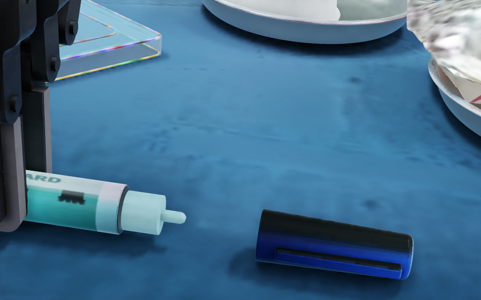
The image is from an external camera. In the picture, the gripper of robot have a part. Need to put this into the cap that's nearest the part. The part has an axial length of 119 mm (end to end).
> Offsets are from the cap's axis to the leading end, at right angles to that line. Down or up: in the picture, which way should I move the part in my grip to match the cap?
down
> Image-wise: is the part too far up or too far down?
Too far up
